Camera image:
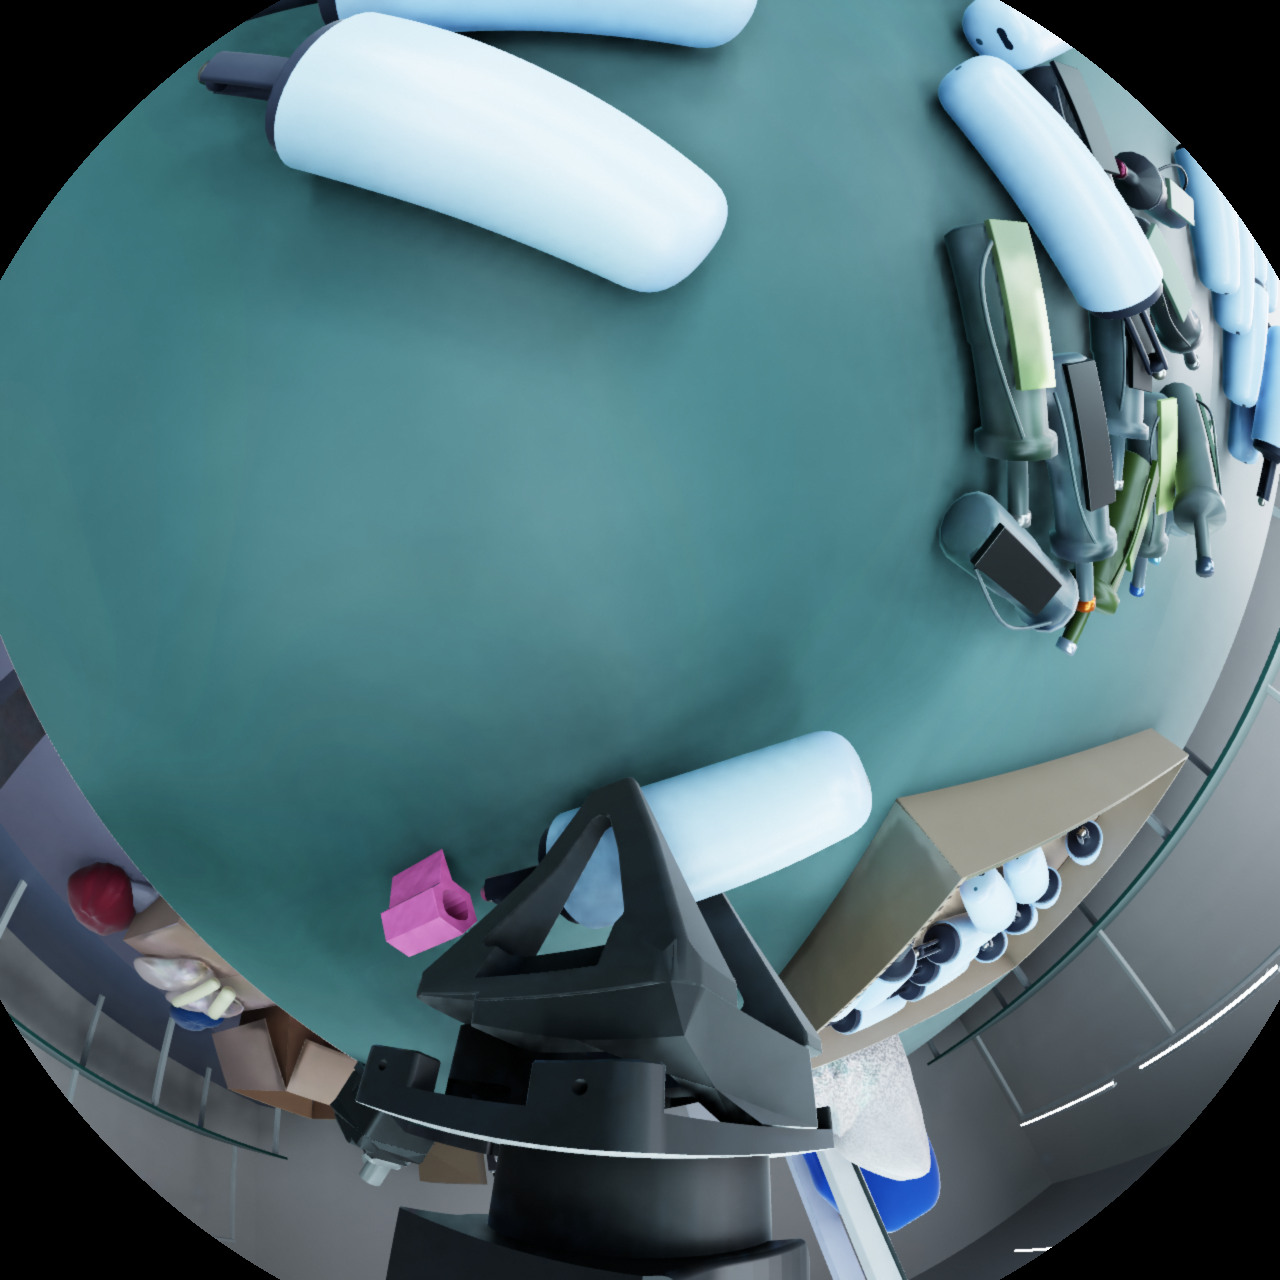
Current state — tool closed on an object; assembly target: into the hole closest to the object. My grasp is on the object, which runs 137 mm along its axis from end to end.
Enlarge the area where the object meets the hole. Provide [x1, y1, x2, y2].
[390, 850, 510, 970]
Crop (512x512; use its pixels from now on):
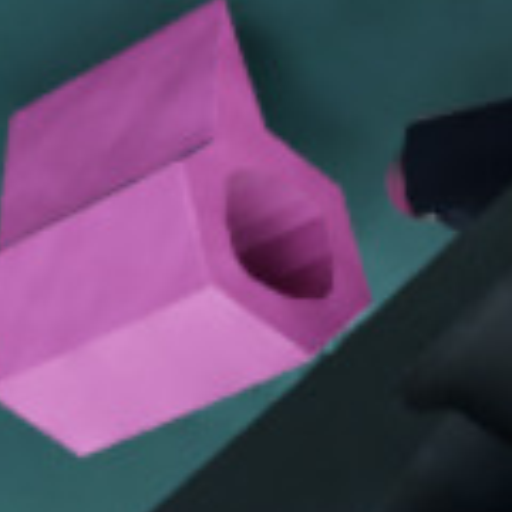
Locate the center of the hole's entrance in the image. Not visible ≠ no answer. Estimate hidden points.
(279, 234)
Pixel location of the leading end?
(397, 188)
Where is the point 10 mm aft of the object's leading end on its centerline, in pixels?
(483, 170)
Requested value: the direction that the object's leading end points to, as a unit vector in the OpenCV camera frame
[-0.87, 0.42, 0.26]
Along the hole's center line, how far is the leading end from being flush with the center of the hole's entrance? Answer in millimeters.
6 mm
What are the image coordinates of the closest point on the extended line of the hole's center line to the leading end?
(331, 208)
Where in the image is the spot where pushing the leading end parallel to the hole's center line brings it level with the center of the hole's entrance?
(346, 214)
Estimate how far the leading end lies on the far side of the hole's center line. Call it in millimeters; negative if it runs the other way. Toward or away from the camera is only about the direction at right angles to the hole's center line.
10
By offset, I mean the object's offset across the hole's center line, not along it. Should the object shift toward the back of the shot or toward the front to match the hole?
Toward the front
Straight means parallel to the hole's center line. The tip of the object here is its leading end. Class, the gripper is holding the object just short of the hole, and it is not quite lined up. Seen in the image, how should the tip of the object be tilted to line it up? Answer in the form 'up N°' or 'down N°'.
down 11°
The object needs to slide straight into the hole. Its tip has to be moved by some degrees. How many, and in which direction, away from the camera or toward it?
7 degrees, toward the camera.
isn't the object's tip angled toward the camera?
no
